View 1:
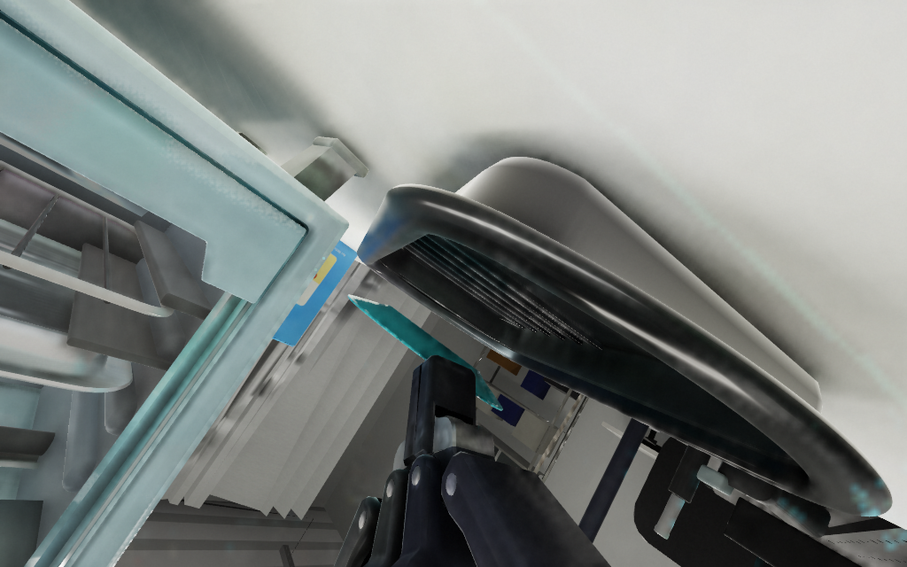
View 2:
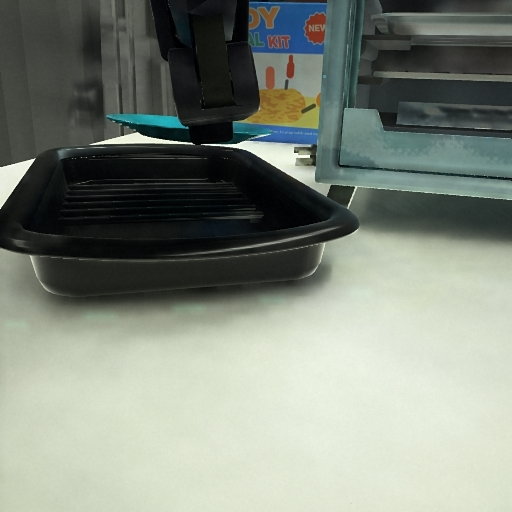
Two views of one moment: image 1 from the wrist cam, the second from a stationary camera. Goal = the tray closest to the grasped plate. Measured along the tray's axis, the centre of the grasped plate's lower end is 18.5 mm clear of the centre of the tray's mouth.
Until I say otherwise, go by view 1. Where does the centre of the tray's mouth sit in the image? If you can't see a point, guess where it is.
[492, 330]

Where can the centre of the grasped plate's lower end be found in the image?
[434, 338]

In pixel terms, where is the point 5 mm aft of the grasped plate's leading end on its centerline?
[428, 345]

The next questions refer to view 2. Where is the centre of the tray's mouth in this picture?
[165, 175]

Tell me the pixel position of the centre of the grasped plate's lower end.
[190, 137]

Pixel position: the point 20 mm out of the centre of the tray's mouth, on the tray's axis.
[164, 139]

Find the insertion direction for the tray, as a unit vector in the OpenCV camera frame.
[-0.03, 0.94, 0.34]

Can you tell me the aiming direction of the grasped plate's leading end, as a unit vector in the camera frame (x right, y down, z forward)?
[-0.10, 0.95, 0.30]

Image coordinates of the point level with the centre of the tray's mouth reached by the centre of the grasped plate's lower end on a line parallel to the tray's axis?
[191, 168]

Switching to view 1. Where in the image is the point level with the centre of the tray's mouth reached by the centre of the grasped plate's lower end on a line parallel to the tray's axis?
[452, 308]

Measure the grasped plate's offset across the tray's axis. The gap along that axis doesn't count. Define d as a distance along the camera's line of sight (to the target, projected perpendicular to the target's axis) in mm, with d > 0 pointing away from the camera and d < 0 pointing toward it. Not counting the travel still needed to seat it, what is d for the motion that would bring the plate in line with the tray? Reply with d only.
-12.8

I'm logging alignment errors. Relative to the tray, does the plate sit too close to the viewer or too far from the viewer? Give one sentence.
It sits too far from the viewer.

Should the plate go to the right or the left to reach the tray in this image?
The right

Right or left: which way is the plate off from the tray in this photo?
It's off to the left.
